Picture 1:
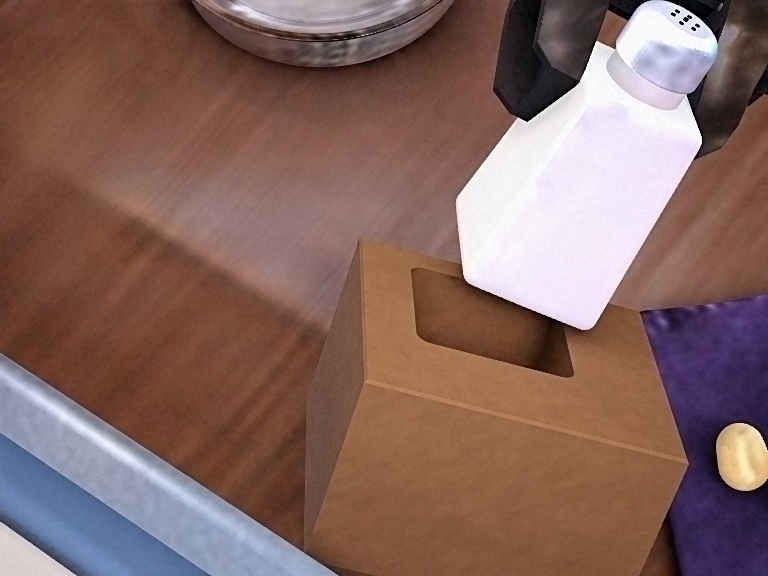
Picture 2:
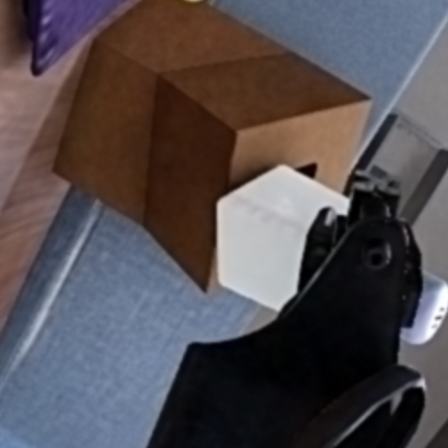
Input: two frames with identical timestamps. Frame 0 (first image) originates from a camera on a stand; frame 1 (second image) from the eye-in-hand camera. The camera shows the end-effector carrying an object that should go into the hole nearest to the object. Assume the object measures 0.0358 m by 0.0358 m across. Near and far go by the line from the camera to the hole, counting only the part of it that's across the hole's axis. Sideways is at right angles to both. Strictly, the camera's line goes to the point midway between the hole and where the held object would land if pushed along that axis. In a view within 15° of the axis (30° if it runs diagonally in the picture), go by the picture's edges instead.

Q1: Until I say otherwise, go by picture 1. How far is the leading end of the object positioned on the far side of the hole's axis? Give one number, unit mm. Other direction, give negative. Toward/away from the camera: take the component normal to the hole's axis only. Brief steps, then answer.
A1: Picture 1: leading end at [519, 268], hole at [490, 320]
Picture 2: leading end at [248, 222], hole at [273, 212]
Let g be the gap along the axis, d the offset away from picture 1's camera, and s the offset to the right in picture 1
s ≈ 2.0 mm
In picture 1 it looks 14.4 mm out along the axis: 0.91 g + 0.42 d = 14.4
In picture 2 it looks -4.6 mm out along the axis: 0.85 g - 0.45 d - 0.25 s = -4.6
Solving: g = 6.2 mm, d = 20.8 mm
So: 20.8

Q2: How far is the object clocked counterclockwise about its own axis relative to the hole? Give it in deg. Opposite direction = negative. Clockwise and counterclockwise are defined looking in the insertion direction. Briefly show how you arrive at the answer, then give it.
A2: Across its leading end, its midline runs from [456, 243] to [580, 293]
Matched to the hole, that would run from [456, 240] to [581, 296]
So it's rolled about 4° counterclockwise
So: 4

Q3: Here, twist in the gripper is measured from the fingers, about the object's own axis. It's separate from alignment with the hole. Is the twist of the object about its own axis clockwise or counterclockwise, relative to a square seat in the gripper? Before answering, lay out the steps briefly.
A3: Across its leading end, its midline runs from [456, 243] to [580, 293]
Square in the fingers, that would run from [456, 238] to [581, 298]
So it's rolled about 7° counterclockwise
So: counterclockwise

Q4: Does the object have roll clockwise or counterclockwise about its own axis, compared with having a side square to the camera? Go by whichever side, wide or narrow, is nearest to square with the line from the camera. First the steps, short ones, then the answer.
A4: Across its leading end, its midline runs from [456, 243] to [580, 293]
Square to the camera, that would run from [459, 228] to [579, 308]
So it's rolled about 23° counterclockwise
So: counterclockwise

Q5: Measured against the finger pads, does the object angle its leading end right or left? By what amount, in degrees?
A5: right, 1°

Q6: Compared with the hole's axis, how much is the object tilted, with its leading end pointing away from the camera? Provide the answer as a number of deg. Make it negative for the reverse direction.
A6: 6

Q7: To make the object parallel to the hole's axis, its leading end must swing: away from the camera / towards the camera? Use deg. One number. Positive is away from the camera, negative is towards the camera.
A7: -6

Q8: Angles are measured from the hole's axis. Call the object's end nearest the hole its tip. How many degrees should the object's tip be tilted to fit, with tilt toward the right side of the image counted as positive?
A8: 12°

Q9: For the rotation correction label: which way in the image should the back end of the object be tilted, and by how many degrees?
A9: Left, 12°

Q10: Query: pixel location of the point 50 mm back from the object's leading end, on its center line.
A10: [626, 109]

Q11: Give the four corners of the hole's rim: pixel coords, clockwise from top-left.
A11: [410, 264], [557, 303], [576, 380], [417, 339]

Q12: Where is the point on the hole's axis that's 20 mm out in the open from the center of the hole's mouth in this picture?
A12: [518, 247]

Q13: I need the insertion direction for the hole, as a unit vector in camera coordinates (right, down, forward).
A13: [-0.29, 0.86, 0.43]

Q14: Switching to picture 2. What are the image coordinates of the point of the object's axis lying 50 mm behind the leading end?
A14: [368, 282]

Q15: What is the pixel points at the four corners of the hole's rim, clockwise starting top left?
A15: [244, 184], [319, 160], [297, 235], [228, 264]

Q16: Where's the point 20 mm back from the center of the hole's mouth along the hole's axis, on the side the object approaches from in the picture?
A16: [309, 242]

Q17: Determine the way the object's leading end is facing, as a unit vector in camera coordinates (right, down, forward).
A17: [-0.74, -0.38, 0.56]

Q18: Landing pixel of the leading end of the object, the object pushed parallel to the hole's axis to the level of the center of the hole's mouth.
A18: [237, 212]

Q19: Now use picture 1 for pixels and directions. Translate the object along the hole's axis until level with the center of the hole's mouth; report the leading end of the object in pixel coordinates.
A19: [511, 290]
